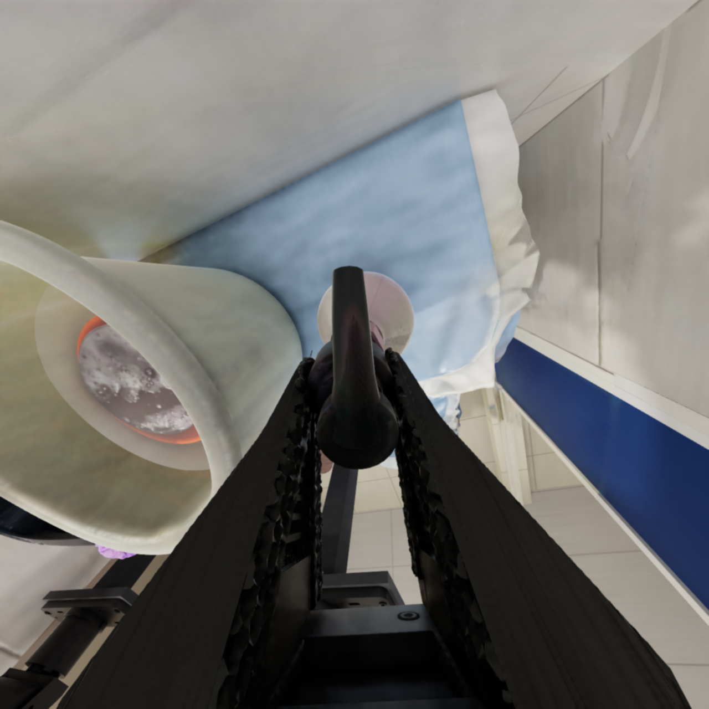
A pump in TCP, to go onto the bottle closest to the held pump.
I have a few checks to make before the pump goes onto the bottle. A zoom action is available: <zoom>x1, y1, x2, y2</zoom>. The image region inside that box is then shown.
<zoom>220, 260, 460, 500</zoom>
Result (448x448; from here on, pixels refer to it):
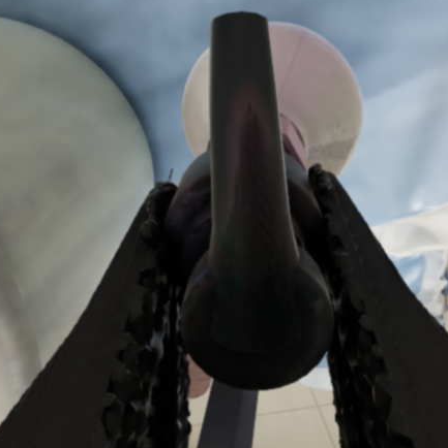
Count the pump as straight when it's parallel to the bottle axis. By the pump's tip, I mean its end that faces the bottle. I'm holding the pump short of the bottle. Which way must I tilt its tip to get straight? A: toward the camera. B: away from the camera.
A
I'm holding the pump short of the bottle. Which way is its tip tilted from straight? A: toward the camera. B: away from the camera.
B
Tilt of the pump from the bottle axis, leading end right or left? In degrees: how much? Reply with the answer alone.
5 degrees left
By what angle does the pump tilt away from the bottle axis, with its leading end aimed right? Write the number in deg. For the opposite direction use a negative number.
-5
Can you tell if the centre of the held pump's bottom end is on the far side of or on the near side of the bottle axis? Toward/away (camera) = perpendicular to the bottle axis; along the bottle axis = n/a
far side
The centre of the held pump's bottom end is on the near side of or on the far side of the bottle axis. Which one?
far side
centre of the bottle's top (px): (251, 174)
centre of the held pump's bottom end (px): (245, 209)
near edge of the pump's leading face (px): (264, 141)
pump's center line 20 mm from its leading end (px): (245, 253)
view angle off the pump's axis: 22 degrees
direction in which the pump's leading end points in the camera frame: [-0.01, -0.31, 0.95]
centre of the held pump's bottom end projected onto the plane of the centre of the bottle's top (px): (251, 188)
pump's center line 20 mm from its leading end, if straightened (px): (231, 261)
